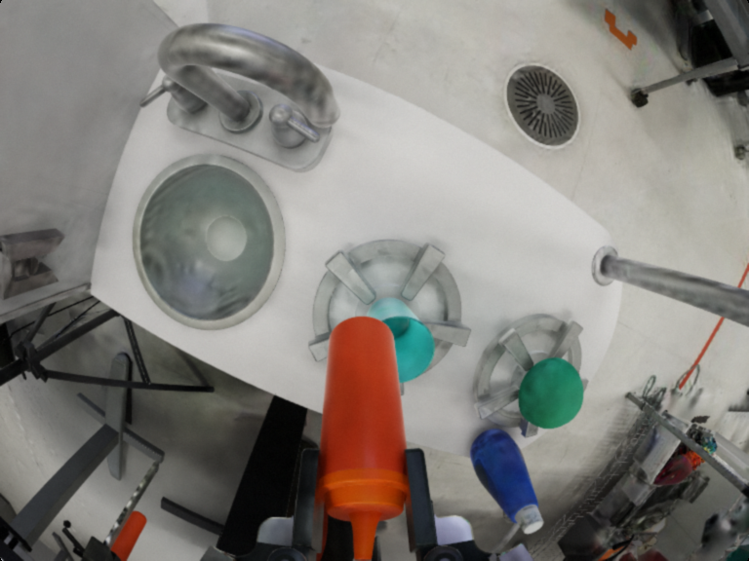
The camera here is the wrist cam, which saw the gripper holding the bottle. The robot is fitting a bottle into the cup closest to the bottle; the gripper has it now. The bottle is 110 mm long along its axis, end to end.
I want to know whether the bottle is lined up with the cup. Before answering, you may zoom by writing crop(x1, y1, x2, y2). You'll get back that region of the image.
crop(180, 141, 600, 561)
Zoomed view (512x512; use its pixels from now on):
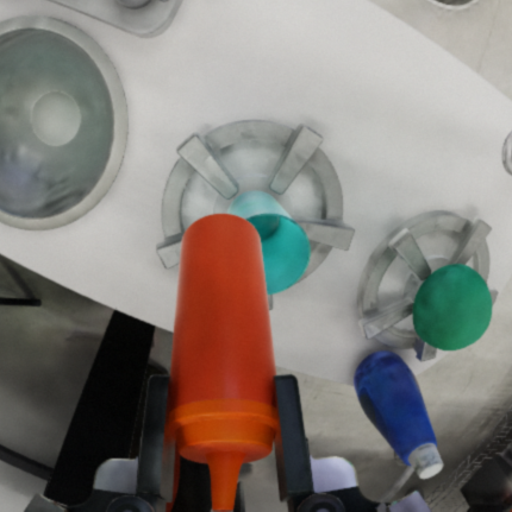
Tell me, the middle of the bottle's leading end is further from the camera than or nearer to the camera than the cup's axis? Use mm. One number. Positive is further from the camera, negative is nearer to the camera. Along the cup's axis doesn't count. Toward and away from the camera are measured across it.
-24
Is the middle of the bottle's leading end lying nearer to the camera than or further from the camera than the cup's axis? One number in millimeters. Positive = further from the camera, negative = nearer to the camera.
-24
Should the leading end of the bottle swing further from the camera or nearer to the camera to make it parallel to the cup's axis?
further
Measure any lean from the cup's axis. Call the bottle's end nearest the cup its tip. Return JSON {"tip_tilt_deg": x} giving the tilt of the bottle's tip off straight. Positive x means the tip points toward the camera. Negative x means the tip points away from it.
{"tip_tilt_deg": 17.1}
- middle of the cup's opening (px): [266, 256]
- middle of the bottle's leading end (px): [221, 244]
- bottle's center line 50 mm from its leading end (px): [226, 334]
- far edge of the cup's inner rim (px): [273, 292]
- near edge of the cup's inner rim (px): [259, 216]
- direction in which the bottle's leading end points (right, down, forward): [-0.07, -0.48, 0.87]
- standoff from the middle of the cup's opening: 30 mm
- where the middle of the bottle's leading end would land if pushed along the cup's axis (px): [219, 221]
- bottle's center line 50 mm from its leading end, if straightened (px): [224, 302]
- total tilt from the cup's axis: 17.3°
